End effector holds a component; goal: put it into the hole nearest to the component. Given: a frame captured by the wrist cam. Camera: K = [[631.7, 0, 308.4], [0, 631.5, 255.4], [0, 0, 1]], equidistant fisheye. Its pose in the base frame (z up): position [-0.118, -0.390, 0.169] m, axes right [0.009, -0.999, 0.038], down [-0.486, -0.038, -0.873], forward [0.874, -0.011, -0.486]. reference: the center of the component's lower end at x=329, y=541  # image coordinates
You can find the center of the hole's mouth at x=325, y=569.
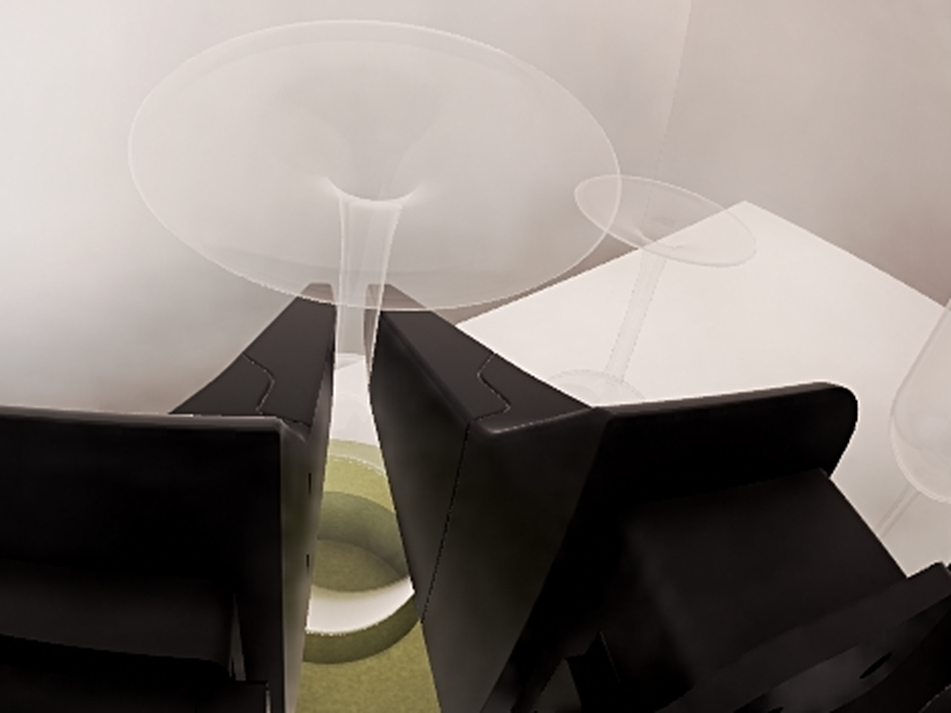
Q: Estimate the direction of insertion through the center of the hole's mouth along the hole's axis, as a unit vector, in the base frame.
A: [0.00, 0.00, -1.00]
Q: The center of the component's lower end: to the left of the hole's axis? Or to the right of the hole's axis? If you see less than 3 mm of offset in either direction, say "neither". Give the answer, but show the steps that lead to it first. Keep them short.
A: Bottom at x=329, y=541, hole at x=325, y=569
Gap along the axis ≈ 15.6 mm
Pushed straight in, it lands at x=326, y=571
Its miss has a component of 0.4 px right
Scale that way ≈ 3.44 px/mm
Offset = 0.4 / 3.44 = 0.1 mm
Answer: neither
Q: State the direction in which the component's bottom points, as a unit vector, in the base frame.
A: [0.26, -0.02, -0.96]
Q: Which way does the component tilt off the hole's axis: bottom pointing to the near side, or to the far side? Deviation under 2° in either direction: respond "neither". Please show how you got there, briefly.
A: If it were straight, the component would be seen about 35° from end-on
It's seen about 20° from end-on
Its tail end leans 35 - 20 = 15° to the near side, so its bottom points to the far side
Answer: Far side
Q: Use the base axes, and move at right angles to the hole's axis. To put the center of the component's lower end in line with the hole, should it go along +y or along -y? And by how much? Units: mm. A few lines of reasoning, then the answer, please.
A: Move right ≈ -0.1 mm, along [-0.10, -1.00, 0.00]
Move to the far side ≈ 0.5 mm, along [1.00, -0.10, 0.00]
y: -0.1 × -1.0 + 0.5 × -0.1 = 0.0 mm
Answer: 0.0 mm
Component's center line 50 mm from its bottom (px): x=338, y=460
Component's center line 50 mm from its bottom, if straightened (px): x=342, y=411
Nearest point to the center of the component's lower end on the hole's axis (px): x=329, y=540
